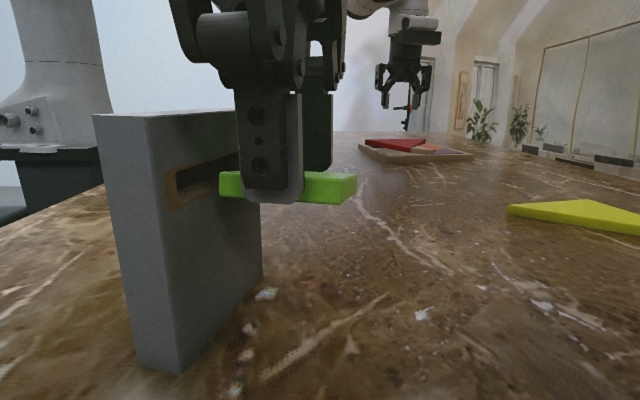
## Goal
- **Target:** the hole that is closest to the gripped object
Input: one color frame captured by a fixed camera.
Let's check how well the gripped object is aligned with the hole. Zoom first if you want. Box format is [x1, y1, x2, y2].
[130, 10, 400, 280]
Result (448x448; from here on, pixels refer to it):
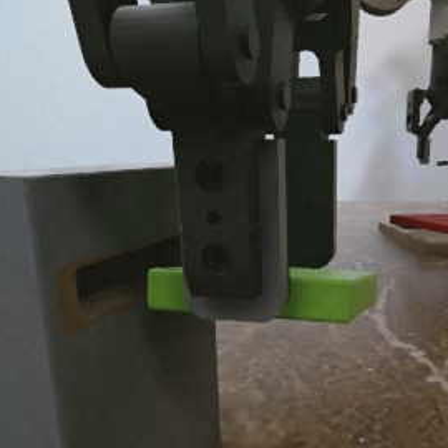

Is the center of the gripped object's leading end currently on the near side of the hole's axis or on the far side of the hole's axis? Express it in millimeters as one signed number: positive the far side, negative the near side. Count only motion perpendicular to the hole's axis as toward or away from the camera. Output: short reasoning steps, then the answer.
Leading end at (191, 283), hole at (141, 271)
Gap along the axis ≈ 7.4 mm
Pushed straight in, it lands at (167, 281)
Its miss has a component of 26.2 px to the far side
Scale that way ≈ 1.92 px/mm
Offset = 26.2 / 1.92 = 13.6 mm
Answer: +13.6

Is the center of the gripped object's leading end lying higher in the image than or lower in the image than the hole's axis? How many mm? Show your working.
Leading end at (191, 283), hole at (141, 271)
Gap along the axis ≈ 7.4 mm
Pushed straight in, it lands at (167, 281)
Its miss has a component of 8.5 px toward the bottom of the picture
Scale that way ≈ 3.75 px/mm
Offset = 8.5 / 3.75 = 2.3 mm
Answer: lower, 2.3 mm

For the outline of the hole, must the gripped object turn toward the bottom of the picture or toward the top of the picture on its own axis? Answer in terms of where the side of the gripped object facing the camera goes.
down

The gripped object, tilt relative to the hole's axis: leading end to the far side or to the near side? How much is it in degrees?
0°

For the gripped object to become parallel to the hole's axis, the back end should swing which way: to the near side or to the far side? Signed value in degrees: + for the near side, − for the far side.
0

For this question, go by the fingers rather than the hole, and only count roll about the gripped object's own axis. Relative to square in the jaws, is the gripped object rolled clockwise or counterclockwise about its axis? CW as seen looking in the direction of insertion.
clockwise

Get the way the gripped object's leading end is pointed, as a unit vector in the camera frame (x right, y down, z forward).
[-0.97, -0.07, 0.22]

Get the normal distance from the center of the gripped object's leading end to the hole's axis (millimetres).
13.9 mm
